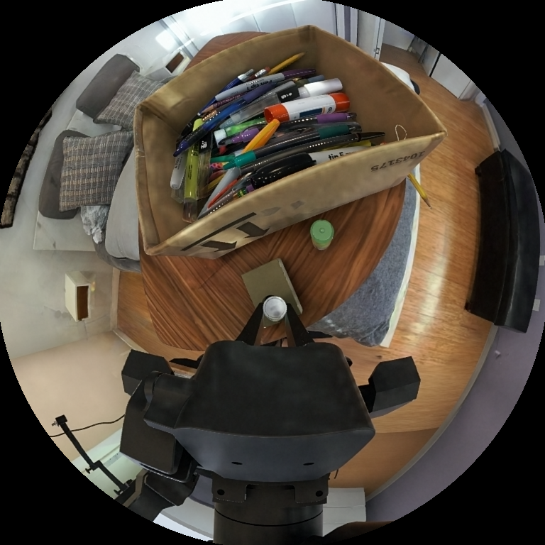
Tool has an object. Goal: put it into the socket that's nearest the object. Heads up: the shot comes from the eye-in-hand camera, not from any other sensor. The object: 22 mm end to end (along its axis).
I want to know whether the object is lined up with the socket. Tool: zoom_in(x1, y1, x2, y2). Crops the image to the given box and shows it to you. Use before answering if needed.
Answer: zoom_in(210, 250, 310, 350)
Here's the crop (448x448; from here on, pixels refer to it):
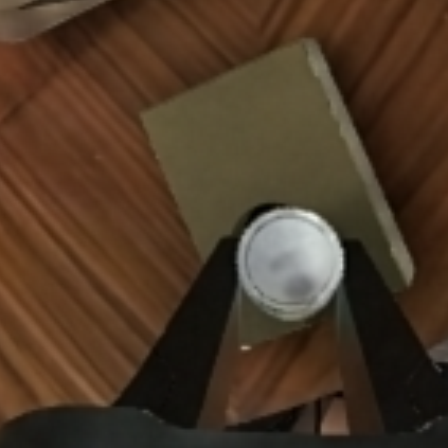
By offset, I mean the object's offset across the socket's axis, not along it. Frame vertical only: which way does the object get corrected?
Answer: Toward the top
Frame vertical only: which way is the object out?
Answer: Toward the bottom
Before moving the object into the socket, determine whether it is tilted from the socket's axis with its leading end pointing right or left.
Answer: left
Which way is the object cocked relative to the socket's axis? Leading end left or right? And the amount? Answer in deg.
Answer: left, 12°
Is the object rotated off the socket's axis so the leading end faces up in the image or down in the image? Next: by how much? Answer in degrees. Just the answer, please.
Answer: down, 20°
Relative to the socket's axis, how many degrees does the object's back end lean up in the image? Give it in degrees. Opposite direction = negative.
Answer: 20
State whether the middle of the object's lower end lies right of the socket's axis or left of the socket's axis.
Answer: right
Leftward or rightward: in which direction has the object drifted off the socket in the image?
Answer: Rightward
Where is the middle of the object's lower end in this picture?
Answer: (290, 274)
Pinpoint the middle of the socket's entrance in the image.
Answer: (274, 249)
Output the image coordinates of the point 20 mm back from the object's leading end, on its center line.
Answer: (291, 262)
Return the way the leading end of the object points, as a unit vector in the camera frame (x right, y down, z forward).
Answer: [0.00, 0.30, 0.95]
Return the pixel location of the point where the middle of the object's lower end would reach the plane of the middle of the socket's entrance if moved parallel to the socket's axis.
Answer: (303, 259)
